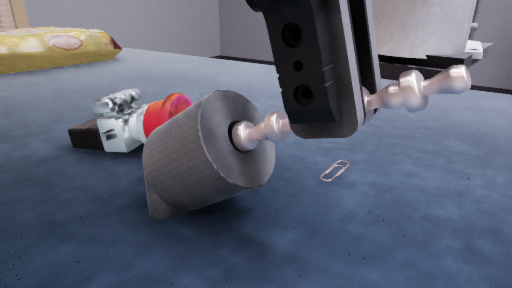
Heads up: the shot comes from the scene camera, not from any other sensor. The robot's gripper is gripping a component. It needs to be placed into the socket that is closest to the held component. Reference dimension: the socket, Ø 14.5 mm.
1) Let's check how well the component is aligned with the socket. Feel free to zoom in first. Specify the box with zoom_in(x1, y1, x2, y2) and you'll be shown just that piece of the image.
zoom_in(180, 90, 300, 210)
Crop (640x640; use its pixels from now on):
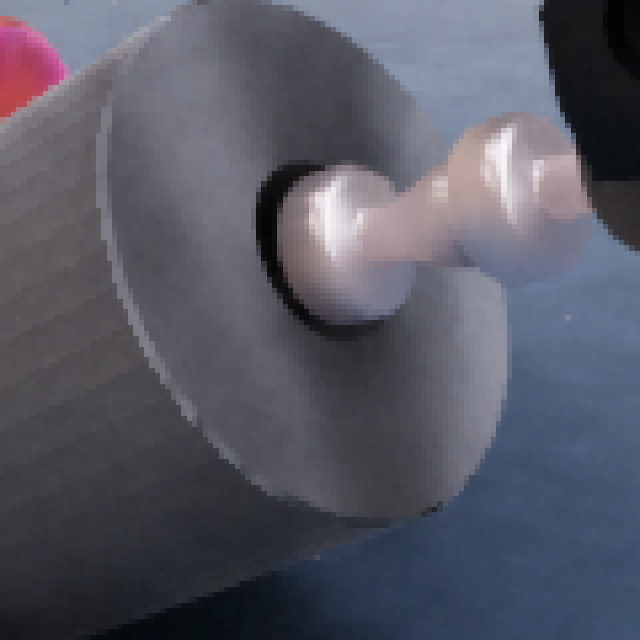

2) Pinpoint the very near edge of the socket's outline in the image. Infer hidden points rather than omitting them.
(269, 279)

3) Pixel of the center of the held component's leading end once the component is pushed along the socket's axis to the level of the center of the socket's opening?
(305, 261)

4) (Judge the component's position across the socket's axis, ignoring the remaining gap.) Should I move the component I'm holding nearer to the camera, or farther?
I should move it farther.

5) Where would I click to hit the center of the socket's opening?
(326, 251)

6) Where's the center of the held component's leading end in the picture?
(327, 250)

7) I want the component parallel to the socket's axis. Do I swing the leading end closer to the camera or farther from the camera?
closer

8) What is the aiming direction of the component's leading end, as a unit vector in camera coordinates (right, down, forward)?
[-0.75, 0.18, 0.64]

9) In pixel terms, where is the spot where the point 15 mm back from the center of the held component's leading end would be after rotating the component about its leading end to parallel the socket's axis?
(479, 175)

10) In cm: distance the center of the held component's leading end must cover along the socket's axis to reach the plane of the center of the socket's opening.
0.23 cm

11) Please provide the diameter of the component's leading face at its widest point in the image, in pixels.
156

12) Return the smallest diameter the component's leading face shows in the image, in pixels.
103

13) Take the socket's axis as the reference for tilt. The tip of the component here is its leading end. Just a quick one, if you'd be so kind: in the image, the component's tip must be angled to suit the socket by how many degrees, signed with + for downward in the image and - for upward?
+9°

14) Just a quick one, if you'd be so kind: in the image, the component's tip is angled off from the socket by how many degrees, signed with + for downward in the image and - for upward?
-9°
